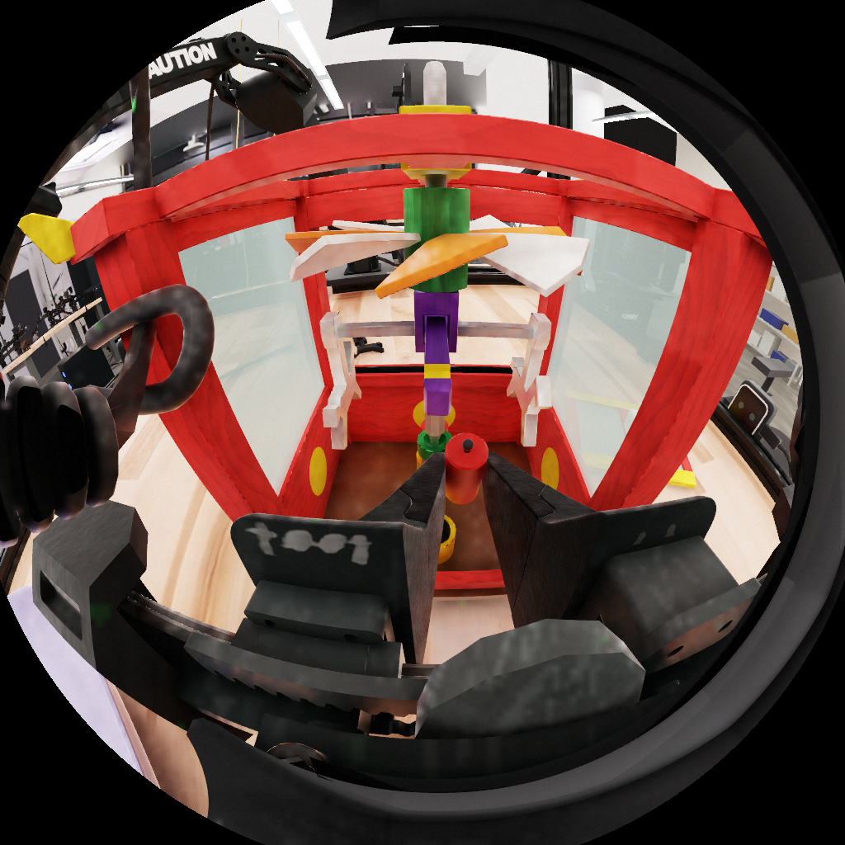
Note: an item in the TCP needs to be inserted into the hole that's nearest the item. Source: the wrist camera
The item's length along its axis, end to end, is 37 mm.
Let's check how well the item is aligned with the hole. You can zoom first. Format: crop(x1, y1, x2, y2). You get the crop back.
crop(310, 360, 550, 600)
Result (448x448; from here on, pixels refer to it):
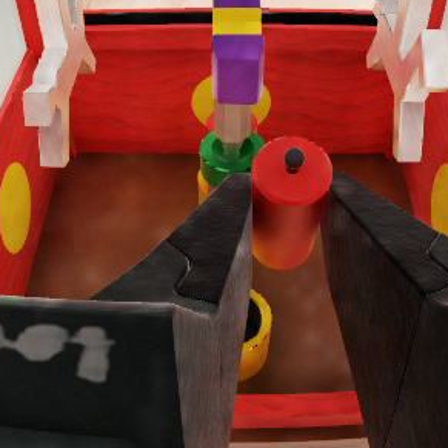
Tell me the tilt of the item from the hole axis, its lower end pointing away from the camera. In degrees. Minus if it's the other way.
14.2
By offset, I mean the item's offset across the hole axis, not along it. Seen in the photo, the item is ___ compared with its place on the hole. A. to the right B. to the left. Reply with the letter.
A
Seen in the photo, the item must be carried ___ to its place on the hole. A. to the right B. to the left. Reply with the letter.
B
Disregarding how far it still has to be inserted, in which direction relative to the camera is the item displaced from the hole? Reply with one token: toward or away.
away
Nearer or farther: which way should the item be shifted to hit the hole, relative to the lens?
Nearer
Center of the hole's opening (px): (231, 317)
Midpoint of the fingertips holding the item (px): (284, 199)
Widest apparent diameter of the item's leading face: 64 px
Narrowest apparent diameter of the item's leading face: 58 px
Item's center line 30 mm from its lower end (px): (291, 174)
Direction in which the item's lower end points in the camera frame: [0.04, 0.57, 0.82]
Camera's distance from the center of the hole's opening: 14.5 cm
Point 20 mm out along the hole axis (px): (232, 273)
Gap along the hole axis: 24.3 mm
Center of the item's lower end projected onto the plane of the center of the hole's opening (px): (273, 298)
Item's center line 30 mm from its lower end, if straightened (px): (292, 141)
